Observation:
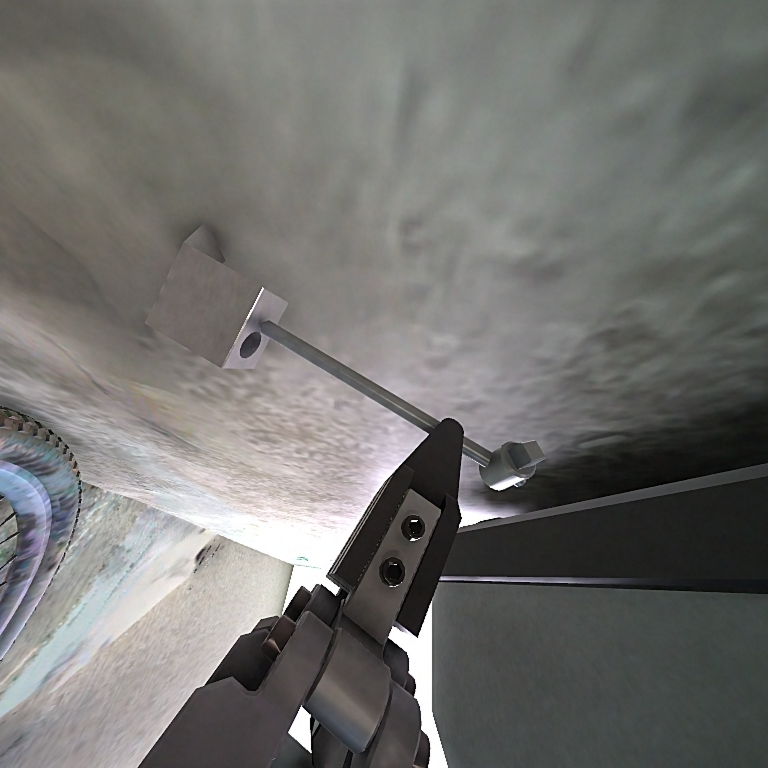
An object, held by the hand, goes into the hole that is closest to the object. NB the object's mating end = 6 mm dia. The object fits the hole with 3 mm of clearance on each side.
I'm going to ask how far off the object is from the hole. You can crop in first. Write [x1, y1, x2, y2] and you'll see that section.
[220, 250, 350, 380]
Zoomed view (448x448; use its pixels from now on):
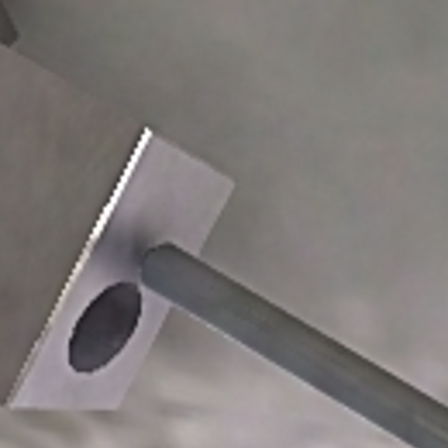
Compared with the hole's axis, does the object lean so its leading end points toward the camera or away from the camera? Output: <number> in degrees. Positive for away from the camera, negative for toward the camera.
5
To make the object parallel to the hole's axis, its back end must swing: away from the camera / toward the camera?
away
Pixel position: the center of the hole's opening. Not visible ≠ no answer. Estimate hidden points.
[106, 328]
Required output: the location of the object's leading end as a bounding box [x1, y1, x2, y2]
[132, 237, 169, 283]
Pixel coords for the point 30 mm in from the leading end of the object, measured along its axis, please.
[368, 390]
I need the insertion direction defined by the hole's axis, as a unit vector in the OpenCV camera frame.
[-0.87, -0.50, 0.04]
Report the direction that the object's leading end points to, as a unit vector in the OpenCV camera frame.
[-0.85, -0.50, 0.12]
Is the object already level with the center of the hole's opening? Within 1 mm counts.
yes
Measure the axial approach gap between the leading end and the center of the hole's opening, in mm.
0.4 mm
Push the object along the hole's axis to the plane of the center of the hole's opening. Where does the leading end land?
[148, 258]
